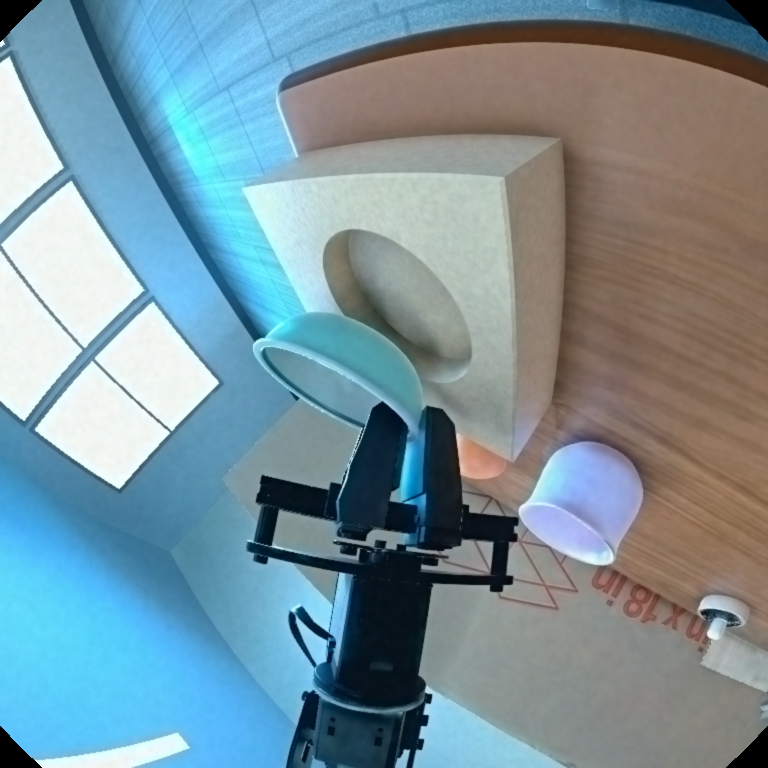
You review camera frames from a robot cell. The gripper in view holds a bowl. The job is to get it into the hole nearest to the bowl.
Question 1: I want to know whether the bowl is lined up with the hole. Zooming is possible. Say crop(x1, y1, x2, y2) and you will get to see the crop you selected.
crop(290, 160, 590, 460)
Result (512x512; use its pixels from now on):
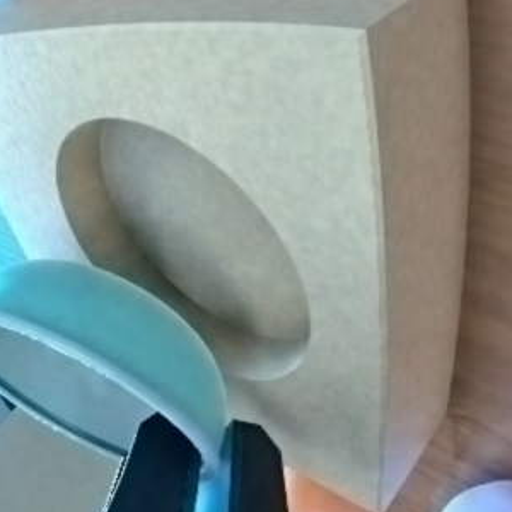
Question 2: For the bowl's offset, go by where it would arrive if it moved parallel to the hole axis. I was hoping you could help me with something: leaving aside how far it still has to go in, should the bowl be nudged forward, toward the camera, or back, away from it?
forward
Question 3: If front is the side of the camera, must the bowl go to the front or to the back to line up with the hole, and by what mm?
To the front, 21.4 mm.
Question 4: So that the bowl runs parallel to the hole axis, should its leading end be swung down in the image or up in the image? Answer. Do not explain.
Down
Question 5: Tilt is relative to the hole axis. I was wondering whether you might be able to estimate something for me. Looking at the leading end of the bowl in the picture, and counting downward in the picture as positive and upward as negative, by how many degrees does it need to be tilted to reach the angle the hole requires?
+15°
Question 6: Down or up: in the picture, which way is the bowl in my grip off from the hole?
down
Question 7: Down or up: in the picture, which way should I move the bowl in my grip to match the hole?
up
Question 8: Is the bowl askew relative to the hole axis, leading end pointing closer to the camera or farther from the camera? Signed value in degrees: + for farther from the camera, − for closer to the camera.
2
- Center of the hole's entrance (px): (170, 261)
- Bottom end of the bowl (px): (121, 320)
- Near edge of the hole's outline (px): (243, 191)
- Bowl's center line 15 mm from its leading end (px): (90, 372)
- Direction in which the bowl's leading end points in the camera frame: [0.44, -0.84, 0.33]
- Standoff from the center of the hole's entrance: 8.6 mm
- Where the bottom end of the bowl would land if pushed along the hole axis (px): (145, 296)
